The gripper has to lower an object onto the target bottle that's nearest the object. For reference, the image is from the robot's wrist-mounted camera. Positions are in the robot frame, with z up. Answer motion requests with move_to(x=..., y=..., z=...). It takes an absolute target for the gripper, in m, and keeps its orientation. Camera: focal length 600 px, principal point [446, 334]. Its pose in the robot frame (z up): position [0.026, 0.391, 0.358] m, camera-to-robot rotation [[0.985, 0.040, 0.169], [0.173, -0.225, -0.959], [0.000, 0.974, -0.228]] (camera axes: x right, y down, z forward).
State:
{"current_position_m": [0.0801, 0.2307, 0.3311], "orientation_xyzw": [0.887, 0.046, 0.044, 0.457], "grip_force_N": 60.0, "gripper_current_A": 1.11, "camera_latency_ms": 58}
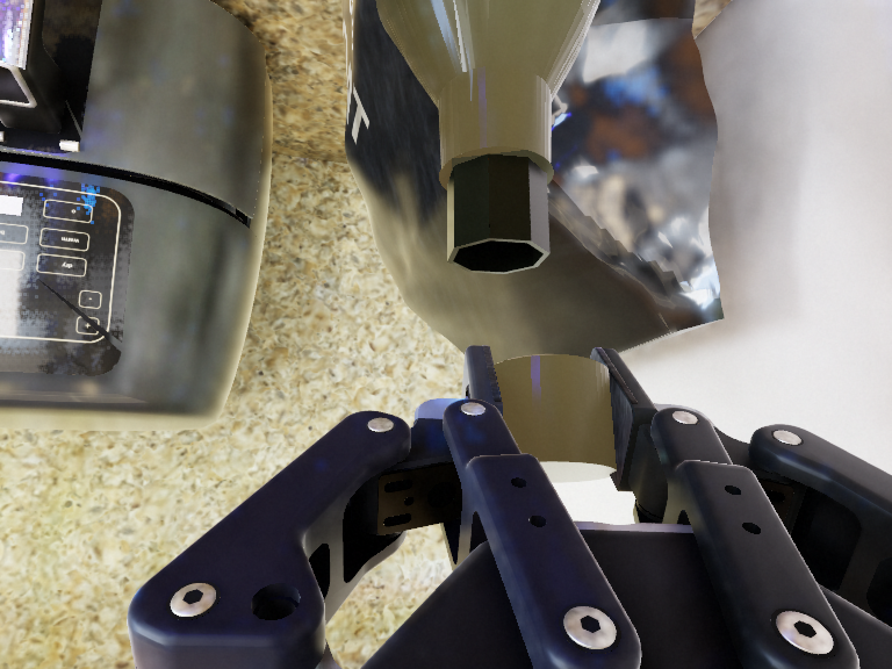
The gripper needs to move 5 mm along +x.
move_to(x=0.0851, y=0.2307, z=0.3311)
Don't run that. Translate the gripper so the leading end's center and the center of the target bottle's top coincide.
move_to(x=0.0665, y=0.2361, z=0.3019)
